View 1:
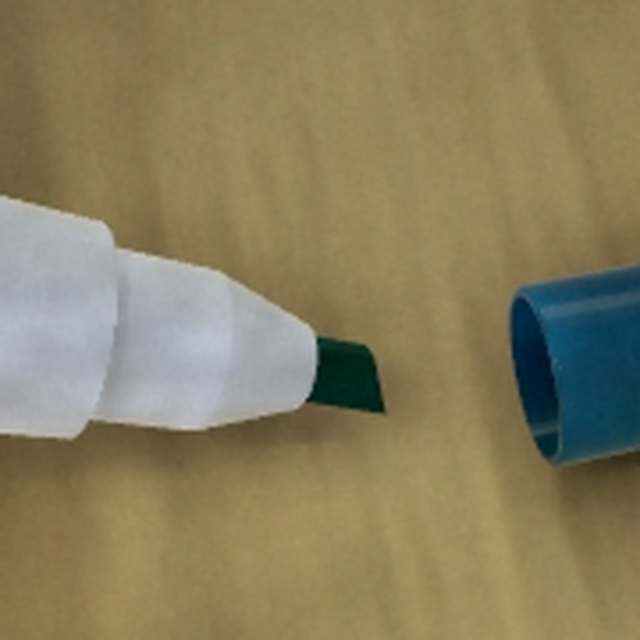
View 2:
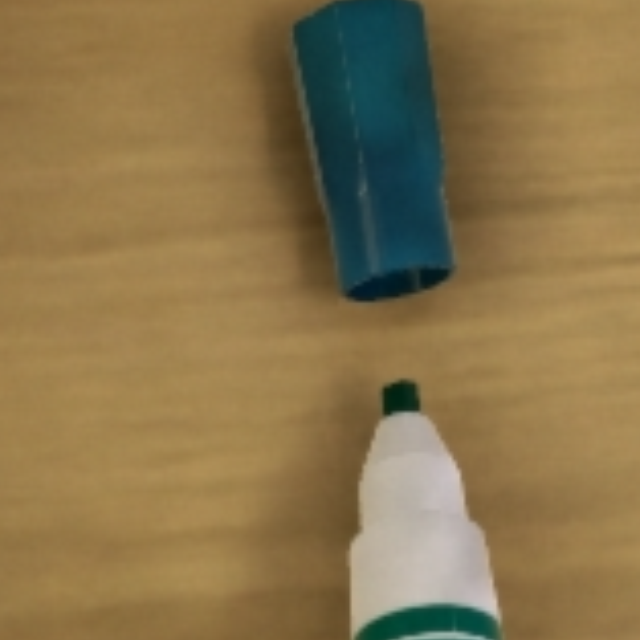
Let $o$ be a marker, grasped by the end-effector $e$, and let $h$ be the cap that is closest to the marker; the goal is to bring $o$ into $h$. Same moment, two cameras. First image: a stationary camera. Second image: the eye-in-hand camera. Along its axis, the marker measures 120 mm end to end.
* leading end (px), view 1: (386, 392)
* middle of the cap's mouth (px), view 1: (534, 377)
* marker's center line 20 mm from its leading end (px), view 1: (140, 352)
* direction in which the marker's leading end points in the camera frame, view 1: [0.86, 0.11, 0.50]
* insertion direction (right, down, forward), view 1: [0.95, -0.21, 0.21]
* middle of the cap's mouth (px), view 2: (398, 284)
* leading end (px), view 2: (401, 379)
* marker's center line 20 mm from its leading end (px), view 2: (416, 517)
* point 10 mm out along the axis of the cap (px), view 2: (412, 363)
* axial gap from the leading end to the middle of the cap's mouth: 11.7 mm
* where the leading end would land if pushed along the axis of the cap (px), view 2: (385, 286)
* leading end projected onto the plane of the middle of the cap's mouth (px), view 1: (528, 363)
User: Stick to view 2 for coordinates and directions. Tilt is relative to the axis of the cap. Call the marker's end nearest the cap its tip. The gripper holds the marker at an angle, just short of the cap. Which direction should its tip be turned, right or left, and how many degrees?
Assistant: Left, 3 degrees
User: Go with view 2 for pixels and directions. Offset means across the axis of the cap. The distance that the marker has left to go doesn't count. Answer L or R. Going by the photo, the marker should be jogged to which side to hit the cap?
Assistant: R
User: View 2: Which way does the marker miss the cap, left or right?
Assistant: left
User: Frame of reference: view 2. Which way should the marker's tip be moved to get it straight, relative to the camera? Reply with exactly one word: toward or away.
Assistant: toward
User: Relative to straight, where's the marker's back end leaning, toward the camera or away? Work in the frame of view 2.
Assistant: It's leaning toward the camera.
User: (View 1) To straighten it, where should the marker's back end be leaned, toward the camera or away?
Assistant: It should be leaned away from the camera.
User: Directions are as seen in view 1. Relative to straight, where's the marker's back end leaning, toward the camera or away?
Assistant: It's leaning toward the camera.
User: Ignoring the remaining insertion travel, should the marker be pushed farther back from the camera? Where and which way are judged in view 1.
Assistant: No.
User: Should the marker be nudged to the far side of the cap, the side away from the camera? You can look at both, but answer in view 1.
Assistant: No
